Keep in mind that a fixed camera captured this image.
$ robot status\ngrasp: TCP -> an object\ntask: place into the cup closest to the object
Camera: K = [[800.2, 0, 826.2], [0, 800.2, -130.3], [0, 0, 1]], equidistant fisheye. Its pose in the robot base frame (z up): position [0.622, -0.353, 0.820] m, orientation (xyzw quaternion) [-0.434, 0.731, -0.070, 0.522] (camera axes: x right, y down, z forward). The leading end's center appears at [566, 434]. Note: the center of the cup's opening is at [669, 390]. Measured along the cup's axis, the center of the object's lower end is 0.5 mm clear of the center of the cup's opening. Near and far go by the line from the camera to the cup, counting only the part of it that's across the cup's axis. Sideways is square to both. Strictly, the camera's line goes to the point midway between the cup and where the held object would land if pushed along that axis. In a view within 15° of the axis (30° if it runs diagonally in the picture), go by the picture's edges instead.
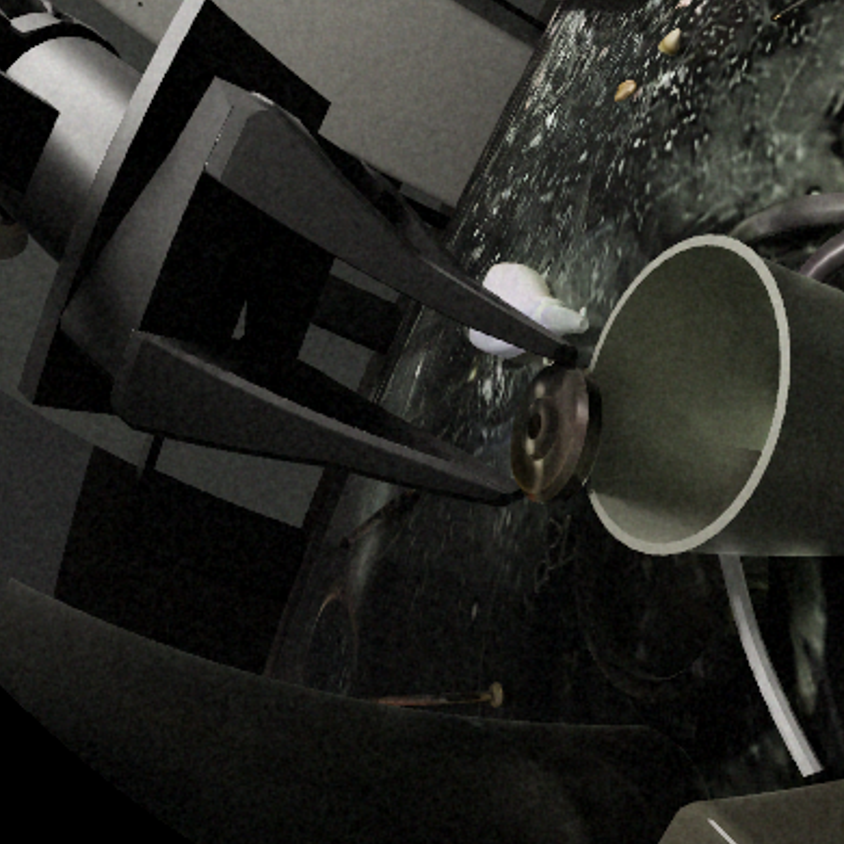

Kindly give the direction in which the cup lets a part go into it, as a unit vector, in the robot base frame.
[0.00, 0.00, -1.00]
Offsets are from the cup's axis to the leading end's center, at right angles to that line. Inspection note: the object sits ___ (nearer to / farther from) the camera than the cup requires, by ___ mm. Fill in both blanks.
Farther from, 31.1 mm
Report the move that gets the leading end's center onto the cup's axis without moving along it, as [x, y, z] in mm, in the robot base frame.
[2.8, -34.0, 0.0]
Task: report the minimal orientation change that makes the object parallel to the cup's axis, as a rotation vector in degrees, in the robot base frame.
[1, 0, 0]
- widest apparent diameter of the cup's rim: 304 px
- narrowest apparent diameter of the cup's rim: 186 px
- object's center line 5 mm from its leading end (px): [543, 428]
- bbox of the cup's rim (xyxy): [584, 245, 780, 543]
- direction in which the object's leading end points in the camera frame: [0.71, 0.55, 0.44]
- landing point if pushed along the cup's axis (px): [568, 435]
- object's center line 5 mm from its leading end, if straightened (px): [544, 428]
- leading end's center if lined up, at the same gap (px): [666, 389]
